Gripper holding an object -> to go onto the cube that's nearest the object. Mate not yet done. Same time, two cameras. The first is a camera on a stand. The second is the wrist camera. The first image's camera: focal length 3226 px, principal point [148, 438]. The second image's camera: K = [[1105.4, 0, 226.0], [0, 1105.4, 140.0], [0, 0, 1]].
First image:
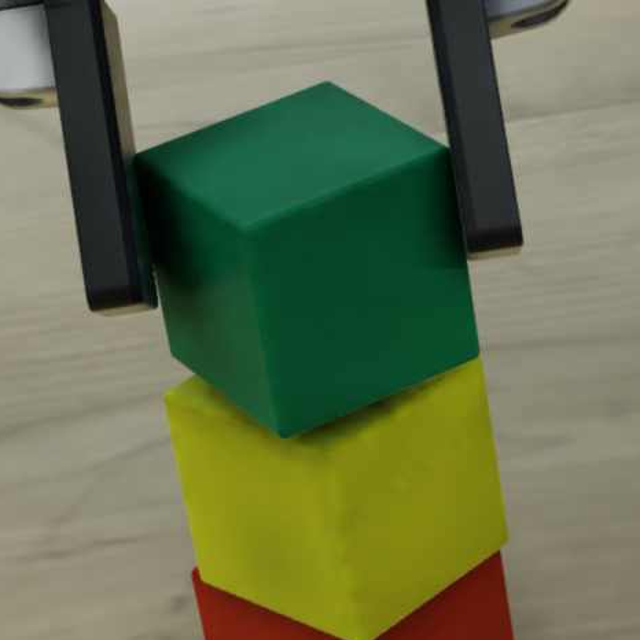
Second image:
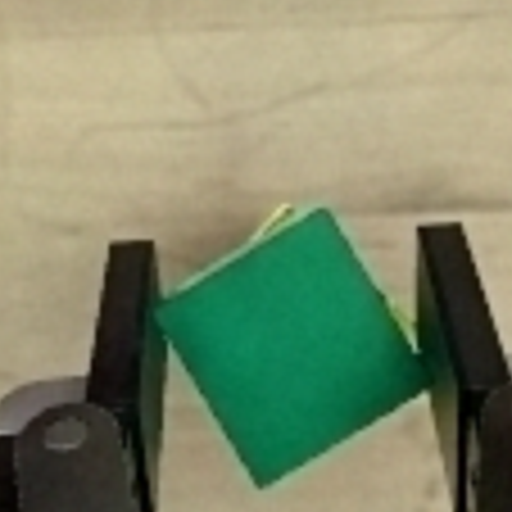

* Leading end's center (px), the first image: [323, 358]
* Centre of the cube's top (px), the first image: [320, 371]
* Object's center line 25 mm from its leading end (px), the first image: [293, 181]
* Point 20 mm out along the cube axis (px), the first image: [294, 231]
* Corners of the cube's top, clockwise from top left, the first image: [157, 393], [313, 295], [484, 348], [326, 453]
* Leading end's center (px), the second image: [289, 321]
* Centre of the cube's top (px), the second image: [294, 328]
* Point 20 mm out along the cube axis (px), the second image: [298, 346]
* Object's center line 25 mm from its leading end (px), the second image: [292, 343]
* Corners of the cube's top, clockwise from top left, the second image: [287, 204], [419, 327], [302, 453], [171, 329]
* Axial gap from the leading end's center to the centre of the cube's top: 2.6 mm
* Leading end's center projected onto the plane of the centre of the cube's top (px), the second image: [289, 319]
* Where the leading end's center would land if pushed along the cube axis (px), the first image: [326, 375]
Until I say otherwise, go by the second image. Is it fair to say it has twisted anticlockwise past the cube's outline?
No
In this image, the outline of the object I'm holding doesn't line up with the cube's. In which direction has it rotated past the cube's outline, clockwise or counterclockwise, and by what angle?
Clockwise, 16°.
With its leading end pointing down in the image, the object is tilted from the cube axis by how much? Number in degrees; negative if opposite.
0
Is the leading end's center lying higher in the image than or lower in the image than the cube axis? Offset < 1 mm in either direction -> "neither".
Higher
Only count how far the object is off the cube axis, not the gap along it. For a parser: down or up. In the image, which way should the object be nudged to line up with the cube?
down
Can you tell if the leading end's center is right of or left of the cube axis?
Left
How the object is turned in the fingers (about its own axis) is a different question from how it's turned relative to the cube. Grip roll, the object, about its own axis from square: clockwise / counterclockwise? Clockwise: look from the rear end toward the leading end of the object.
Counterclockwise
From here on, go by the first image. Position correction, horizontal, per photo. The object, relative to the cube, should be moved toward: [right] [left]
Left
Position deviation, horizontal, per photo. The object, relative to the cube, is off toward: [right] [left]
Right
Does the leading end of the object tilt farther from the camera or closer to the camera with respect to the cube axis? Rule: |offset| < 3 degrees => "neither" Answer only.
neither
